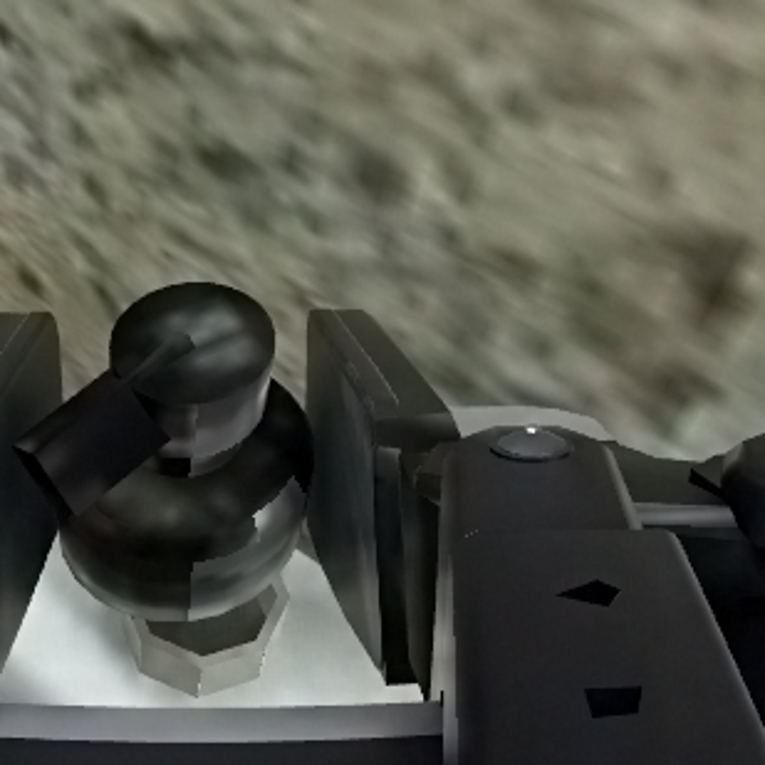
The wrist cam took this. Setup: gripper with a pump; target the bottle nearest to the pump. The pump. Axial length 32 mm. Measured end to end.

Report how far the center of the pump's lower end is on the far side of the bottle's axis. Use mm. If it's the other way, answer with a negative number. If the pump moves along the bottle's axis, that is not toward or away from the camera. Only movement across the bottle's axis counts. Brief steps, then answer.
Leading end at (180, 521), bottle at (204, 591)
Gap along the axis ≈ 19.1 mm
Pushed straight on, it lands at (172, 603)
Its miss has a component of 15.2 px closer to the camera
Scale that way ≈ 7.45 px/mm
Offset = 15.2 / 7.45 = 2.0 mm
Answer: -2.0
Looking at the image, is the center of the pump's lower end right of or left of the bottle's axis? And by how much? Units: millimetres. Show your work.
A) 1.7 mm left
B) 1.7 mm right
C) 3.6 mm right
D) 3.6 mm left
Leading end at (180, 521), bottle at (204, 591)
Gap along the axis ≈ 19.1 mm
Pushed straight on, it lands at (172, 603)
Its miss has a component of 30.8 px left
Scale that way ≈ 8.63 px/mm
Offset = 30.8 / 8.63 = 3.6 mm
Answer: D
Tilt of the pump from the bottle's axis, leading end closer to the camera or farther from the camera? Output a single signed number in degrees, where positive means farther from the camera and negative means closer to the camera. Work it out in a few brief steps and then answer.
Leading end at (180, 521)
30 mm back along its center line: (191, 341)
If it were straight, that would be at (198, 340)
The difference has a component of 2.0 px closer to the camera
At about 9.1 px/mm, that's 2.0 / 9.1 = 0.2 mm
Its rear end leans asin(0.2 / 30) = 0° that way
Answer: 0
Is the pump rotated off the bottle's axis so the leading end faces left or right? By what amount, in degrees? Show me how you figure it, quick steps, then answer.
Leading end at (180, 521)
30 mm back along its center line: (191, 341)
If it were straight, that would be at (198, 340)
The difference has a component of 6.4 px left
At about 11.84 px/mm, that's 6.4 / 11.84 = 0.5 mm
Its rear end leans asin(0.5 / 30) = 1° that way, so its leading end points right
Answer: right, 1°
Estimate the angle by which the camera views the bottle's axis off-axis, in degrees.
28°
